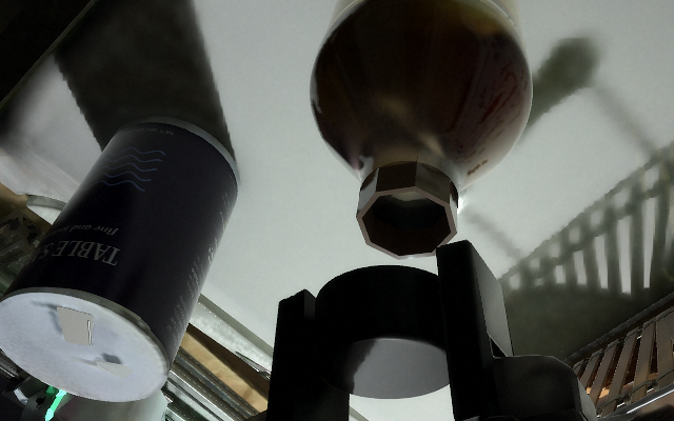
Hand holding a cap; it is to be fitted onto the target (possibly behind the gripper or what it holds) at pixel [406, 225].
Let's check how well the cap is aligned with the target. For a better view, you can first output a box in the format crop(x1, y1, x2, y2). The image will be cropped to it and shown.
crop(230, 101, 550, 421)
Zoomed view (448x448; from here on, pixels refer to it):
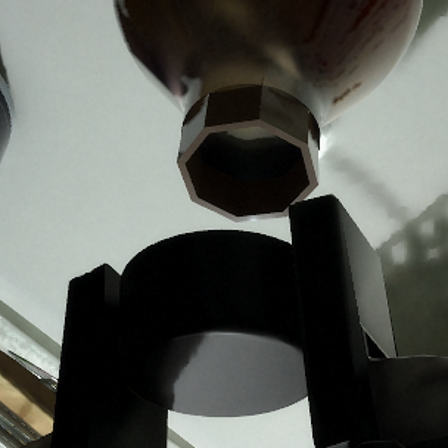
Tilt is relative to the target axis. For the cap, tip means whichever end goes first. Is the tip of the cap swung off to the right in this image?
No.
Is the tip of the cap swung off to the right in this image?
No.
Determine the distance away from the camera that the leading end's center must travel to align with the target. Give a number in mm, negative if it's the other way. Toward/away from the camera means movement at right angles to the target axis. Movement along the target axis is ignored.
2.3
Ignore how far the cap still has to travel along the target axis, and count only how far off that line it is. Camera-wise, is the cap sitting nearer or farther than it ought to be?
nearer
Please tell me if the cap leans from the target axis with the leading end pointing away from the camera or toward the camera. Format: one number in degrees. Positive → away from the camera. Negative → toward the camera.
-8.7
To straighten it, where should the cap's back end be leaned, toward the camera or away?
It should be leaned toward the camera.
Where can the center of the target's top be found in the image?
(247, 174)
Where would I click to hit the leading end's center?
(220, 285)
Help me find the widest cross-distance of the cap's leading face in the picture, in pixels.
201 px
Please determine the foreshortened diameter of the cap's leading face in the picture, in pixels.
105 px
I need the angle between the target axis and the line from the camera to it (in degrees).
42.9 degrees
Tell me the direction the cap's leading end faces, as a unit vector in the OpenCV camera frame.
[0.03, -0.77, 0.63]
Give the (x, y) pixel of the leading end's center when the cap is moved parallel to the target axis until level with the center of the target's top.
(233, 163)
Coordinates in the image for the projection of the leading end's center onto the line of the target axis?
(235, 296)
